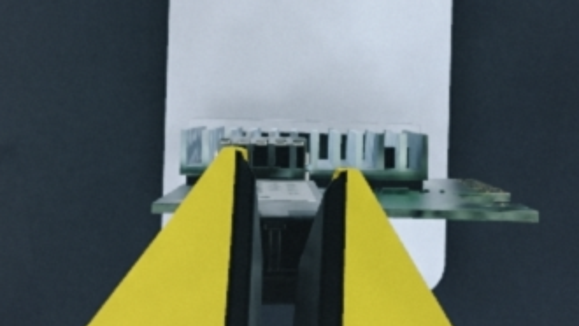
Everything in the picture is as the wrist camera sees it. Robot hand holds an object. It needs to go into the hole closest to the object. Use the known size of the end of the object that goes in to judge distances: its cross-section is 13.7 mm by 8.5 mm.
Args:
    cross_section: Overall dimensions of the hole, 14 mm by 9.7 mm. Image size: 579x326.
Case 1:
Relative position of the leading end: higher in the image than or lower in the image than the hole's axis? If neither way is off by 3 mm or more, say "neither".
lower
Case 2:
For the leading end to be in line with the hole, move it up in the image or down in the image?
up
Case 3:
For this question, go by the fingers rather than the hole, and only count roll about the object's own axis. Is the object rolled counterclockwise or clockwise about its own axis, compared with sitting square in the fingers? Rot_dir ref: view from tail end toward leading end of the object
counterclockwise
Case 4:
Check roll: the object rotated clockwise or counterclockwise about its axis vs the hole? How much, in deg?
0°
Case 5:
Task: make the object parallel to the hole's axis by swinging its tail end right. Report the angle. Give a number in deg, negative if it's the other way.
-2
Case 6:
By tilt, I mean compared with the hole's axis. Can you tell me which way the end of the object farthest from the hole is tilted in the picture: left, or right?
Right
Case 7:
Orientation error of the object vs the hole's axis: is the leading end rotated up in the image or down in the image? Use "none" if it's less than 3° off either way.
none
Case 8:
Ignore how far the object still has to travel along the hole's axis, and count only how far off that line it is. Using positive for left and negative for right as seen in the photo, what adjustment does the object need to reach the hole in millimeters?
+1.6 mm
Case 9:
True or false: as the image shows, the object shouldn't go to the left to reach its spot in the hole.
False
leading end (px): (269, 206)
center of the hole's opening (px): (261, 175)
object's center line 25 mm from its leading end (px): (271, 223)
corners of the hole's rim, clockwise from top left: (218, 143), (305, 145), (303, 206), (217, 204)
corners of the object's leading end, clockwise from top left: (226, 179), (314, 180), (313, 234), (225, 233)
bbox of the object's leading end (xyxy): [225, 179, 314, 234]
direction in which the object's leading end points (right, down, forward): [-0.03, 0.01, 1.00]
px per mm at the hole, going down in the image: 6.2
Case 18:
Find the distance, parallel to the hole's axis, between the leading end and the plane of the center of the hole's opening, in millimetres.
Unclear when looking along the axis: probably 0 to 12 mm. A look from the side would help.
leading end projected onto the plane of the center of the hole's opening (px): (270, 203)
